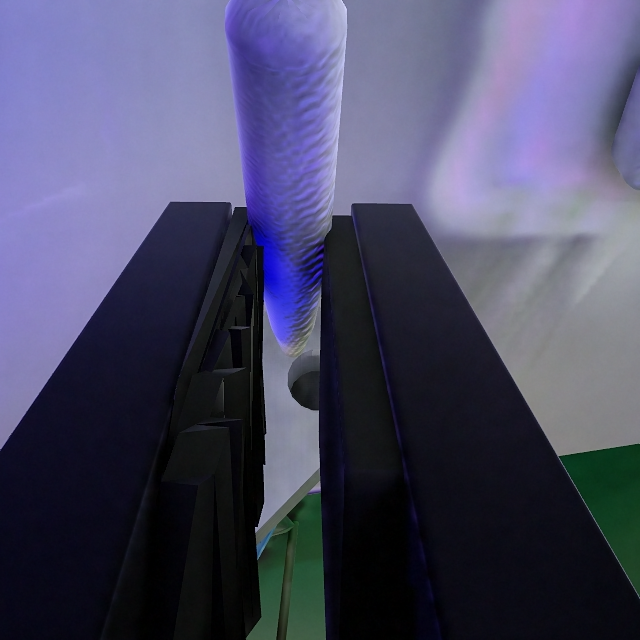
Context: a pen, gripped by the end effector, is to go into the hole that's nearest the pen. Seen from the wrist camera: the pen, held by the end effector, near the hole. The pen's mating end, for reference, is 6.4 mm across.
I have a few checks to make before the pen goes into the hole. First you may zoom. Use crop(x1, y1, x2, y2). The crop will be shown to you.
crop(170, 240, 390, 460)
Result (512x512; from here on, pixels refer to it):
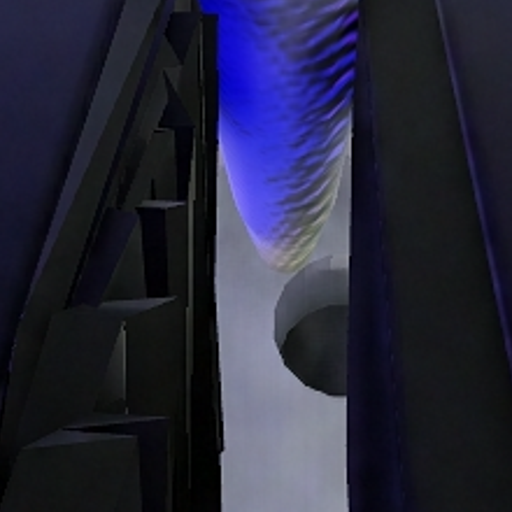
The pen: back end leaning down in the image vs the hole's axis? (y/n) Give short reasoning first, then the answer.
Leading end at (286, 251)
20 mm back along its center line: (284, 108)
If it were straight, that would be at (281, 157)
The difference has a component of 50.7 px up in the image
At about 19.24 px/mm, that's 50.7 / 19.24 = 2.6 mm
Its back end leans asin(2.6 / 20) = 7° that way, so its leading end points down in the image
So: No
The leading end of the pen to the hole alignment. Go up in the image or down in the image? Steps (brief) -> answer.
Leading end at (286, 251), hole at (346, 324)
Gap along the axis ≈ 3.8 mm
Pushed straight in, it lands at (286, 265)
Its miss has a component of 58.8 px up in the image
Scale that way ≈ 15.76 px/mm
Offset = 58.8 / 15.76 = 3.7 mm
So: Down
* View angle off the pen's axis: 21 degrees
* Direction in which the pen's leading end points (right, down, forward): [-0.03, 0.39, 0.92]
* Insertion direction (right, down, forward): [-0.02, 0.27, 0.96]
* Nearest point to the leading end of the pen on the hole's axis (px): (347, 312)
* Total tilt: 8 degrees
